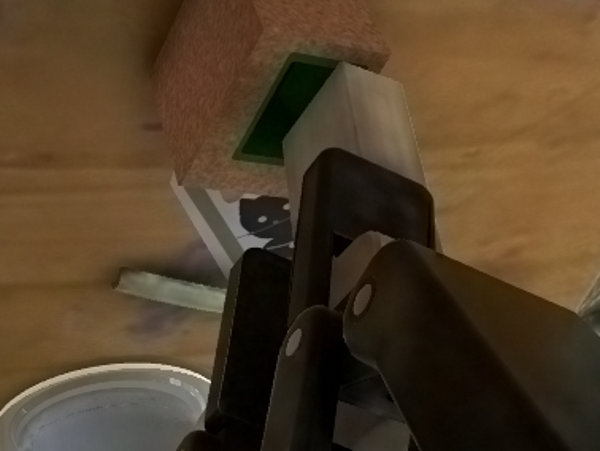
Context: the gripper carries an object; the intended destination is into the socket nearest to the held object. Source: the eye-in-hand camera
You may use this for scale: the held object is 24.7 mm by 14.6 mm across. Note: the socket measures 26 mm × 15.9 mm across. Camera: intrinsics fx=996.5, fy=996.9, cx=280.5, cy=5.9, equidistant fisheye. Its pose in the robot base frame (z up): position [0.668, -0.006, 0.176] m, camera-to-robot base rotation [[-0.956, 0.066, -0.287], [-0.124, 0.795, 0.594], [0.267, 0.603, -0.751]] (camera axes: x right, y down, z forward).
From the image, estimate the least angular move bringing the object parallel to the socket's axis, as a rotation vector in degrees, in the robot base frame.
[0, -11, 0]

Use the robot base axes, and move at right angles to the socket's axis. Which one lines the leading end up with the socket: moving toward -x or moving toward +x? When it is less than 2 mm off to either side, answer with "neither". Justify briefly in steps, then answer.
Move to the right ≈ -8.0 mm, along [-0.91, -0.43, 0.00]
Move away from the viewer ≈ -0.2 mm, along [-0.43, 0.91, 0.00]
x: -8.0 × -0.91 + -0.2 × -0.43 = 7.4 mm
=> +x

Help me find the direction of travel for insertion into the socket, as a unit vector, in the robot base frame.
[0.00, 0.00, -1.00]

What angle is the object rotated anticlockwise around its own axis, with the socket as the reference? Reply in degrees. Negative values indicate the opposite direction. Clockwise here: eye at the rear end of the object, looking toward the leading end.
-3

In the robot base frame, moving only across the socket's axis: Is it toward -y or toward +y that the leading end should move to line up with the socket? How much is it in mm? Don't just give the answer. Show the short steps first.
Move to the right ≈ -8.0 mm, along [-0.91, -0.43, 0.00]
Move away from the viewer ≈ -0.2 mm, along [-0.43, 0.91, 0.00]
y: -8.0 × -0.43 + -0.2 × 0.91 = 3.3 mm
=> 3.3 mm +y

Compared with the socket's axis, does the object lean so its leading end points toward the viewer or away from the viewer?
away

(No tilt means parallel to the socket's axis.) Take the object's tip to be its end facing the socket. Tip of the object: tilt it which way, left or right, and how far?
10° to the left

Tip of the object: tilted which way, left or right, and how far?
10° to the right
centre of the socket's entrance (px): (298, 113)
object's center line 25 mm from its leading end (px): (356, 203)
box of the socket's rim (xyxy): [239, 60, 359, 161]
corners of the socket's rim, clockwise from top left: (292, 60), (359, 73), (305, 161), (239, 153)
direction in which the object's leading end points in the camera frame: [-0.08, -0.60, 0.79]
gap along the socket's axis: 4.0 mm
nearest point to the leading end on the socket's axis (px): (304, 127)
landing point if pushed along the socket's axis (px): (334, 99)
